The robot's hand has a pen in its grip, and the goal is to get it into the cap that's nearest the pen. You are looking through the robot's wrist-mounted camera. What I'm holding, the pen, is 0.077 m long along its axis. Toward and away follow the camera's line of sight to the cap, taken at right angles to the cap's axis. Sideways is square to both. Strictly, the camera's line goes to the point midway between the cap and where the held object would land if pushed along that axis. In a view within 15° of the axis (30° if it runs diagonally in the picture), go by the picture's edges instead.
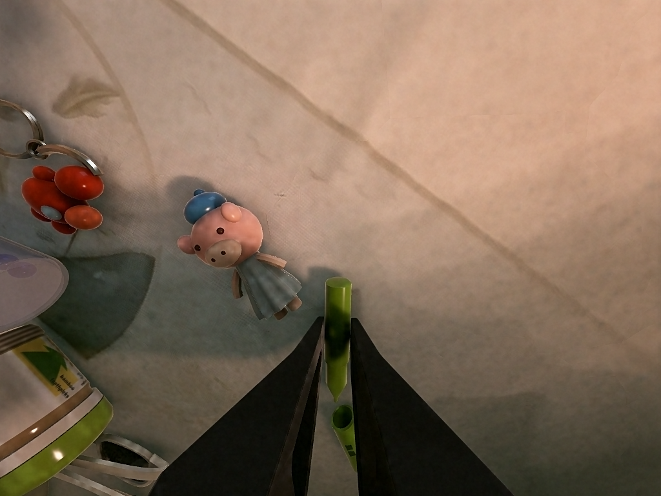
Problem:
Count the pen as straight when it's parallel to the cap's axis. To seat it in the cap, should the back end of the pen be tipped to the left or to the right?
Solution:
left

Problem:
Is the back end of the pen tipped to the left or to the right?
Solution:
right

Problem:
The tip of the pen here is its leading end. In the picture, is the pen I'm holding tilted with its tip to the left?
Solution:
Yes

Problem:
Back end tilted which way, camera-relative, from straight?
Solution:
Toward the camera.

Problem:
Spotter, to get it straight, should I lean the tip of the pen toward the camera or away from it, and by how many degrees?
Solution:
Toward the camera, 10°

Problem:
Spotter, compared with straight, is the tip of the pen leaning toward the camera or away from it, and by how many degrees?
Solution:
Away from the camera, 10°
